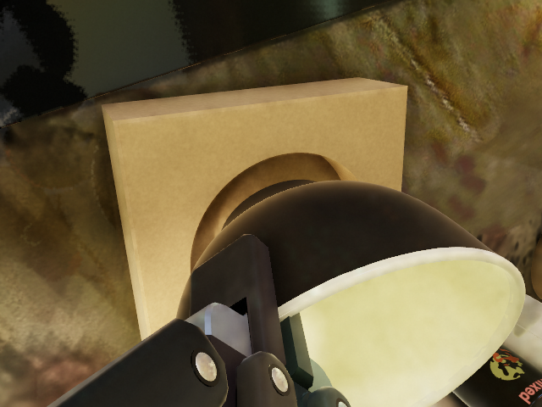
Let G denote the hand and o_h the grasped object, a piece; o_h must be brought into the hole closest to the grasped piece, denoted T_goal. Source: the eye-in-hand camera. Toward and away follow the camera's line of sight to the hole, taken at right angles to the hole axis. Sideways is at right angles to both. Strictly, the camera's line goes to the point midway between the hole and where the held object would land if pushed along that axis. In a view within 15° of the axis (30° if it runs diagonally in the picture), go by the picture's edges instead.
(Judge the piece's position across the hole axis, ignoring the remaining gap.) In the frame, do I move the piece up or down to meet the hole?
down
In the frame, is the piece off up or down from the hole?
up
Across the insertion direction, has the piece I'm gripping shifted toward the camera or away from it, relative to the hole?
It has shifted toward the camera.
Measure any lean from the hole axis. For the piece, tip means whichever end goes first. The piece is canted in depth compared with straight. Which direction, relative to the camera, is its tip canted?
Toward the camera
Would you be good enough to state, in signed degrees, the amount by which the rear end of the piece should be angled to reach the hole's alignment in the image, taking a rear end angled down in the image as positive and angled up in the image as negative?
-17°
